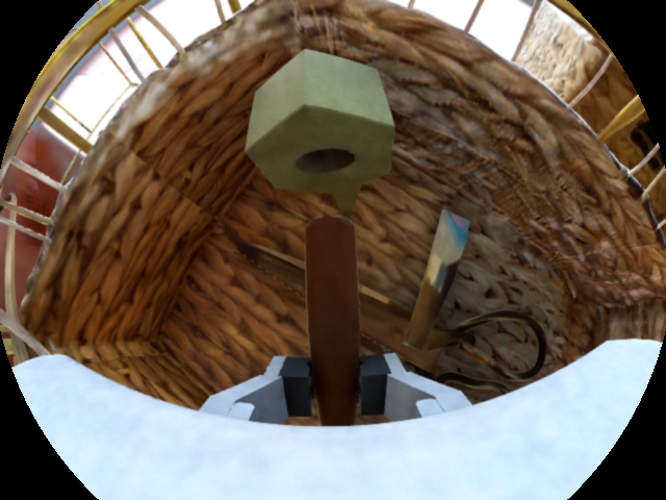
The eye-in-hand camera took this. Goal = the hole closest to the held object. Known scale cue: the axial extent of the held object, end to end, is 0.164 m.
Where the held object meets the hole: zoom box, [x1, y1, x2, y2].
[110, 40, 450, 380]
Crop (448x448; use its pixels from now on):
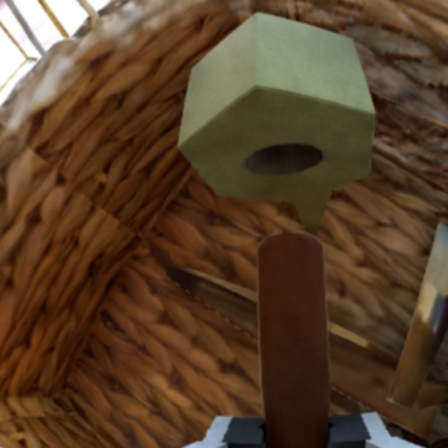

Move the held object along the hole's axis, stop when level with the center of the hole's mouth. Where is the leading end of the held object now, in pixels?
[283, 151]

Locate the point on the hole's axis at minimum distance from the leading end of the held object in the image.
[287, 239]

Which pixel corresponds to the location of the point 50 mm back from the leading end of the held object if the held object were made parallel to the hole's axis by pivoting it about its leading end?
[302, 440]

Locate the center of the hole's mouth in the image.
[282, 160]

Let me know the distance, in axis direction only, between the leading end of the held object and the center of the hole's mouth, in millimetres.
25 mm

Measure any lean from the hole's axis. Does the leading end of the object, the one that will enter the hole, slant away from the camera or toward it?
toward

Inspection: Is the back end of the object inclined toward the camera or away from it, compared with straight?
The back end is inclined 15° away from the camera.

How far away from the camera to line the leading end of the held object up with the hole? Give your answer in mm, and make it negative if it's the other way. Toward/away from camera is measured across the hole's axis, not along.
4

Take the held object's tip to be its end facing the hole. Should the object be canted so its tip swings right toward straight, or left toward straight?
Left

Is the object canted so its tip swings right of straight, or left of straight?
Right

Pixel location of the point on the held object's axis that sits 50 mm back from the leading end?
[295, 420]

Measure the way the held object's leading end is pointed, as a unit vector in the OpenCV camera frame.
[-0.03, -1.00, -0.04]

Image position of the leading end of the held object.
[289, 233]
